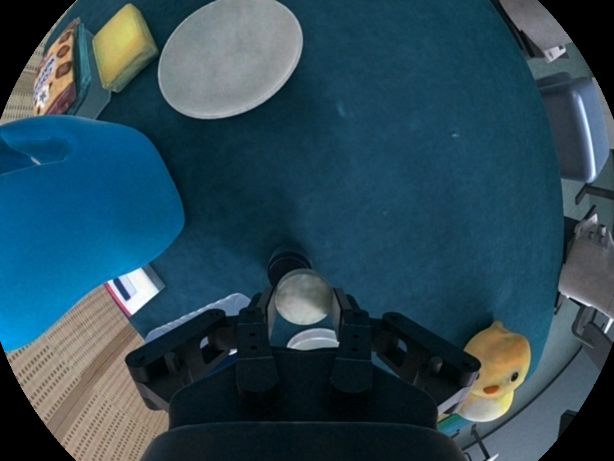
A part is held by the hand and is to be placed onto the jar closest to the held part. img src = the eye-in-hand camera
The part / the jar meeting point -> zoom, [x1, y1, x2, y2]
[250, 220, 370, 340]
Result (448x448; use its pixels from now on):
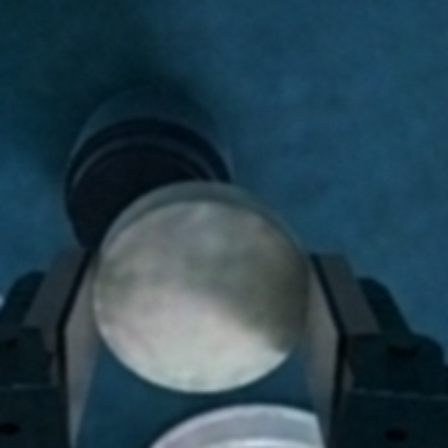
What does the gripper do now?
Swing the part's back end 4° away from the viewer, pivoting on its leading end. Move the part 12 mm to the left and 3 mm away from the viewer. Then slide it straight on.
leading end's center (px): (201, 277)
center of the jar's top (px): (145, 220)
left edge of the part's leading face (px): (97, 269)
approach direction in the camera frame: [-0.01, -0.26, 0.97]
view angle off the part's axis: 27°
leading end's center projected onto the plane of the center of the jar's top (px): (201, 214)
